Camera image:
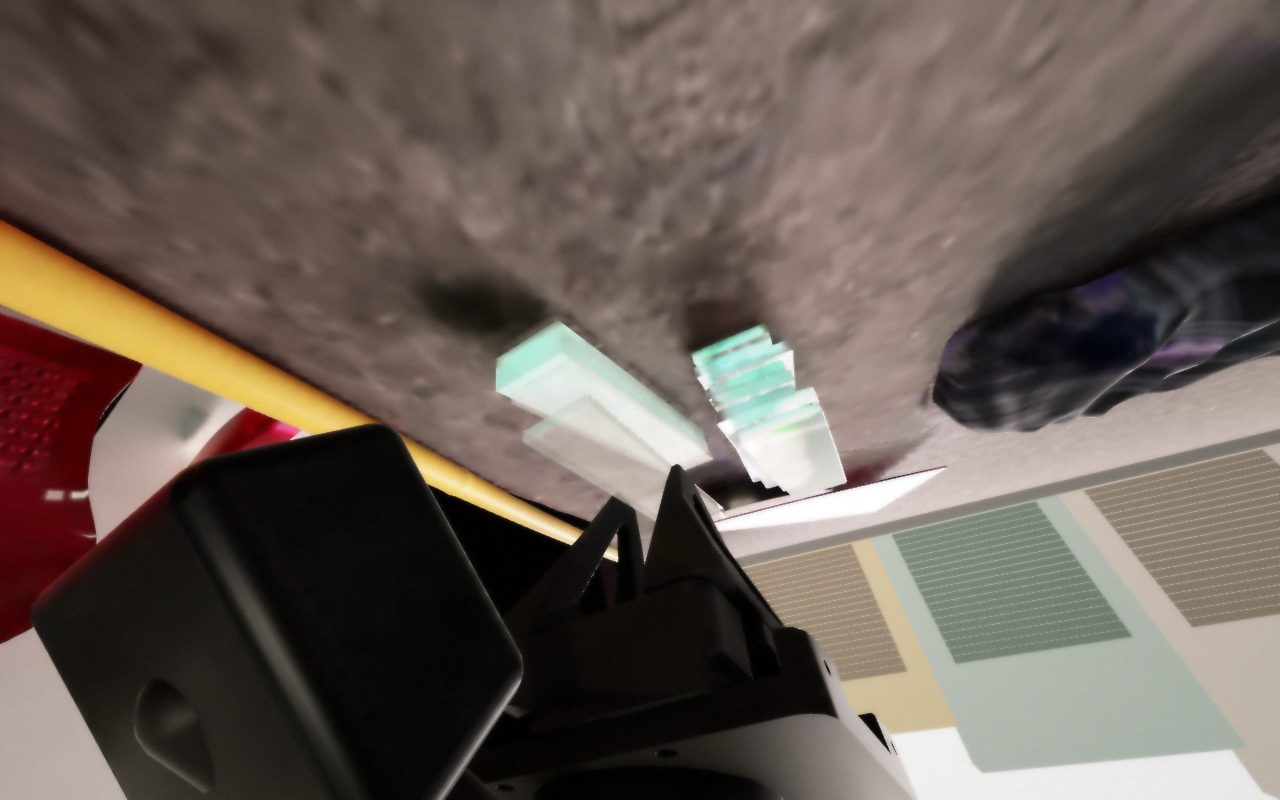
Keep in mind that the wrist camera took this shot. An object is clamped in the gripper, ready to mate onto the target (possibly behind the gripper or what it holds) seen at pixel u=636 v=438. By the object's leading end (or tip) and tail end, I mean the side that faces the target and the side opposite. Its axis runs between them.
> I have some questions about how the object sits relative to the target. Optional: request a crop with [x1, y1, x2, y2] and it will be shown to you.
[450, 270, 820, 640]
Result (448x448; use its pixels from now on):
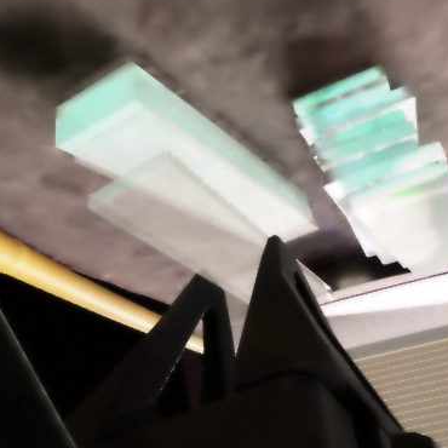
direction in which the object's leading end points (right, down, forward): [-0.15, -0.72, 0.68]

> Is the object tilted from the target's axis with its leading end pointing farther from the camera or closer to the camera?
farther

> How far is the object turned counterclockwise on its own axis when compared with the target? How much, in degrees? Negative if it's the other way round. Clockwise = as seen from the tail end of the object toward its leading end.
-1

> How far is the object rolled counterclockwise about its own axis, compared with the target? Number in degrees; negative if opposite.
-1
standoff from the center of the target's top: 15.5 mm
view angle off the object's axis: 59 deg
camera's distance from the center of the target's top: 17.2 cm

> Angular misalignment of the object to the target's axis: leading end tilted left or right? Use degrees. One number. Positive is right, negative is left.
0
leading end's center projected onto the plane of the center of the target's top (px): x=227, y=213

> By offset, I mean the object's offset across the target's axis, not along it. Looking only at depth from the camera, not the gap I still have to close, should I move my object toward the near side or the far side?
Toward the near side.

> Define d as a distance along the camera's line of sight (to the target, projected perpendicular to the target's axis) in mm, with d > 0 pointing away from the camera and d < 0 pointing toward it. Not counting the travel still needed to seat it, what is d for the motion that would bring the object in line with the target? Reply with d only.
-8.8
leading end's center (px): x=234, y=251
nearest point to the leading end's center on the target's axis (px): x=232, y=243
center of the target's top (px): x=225, y=203
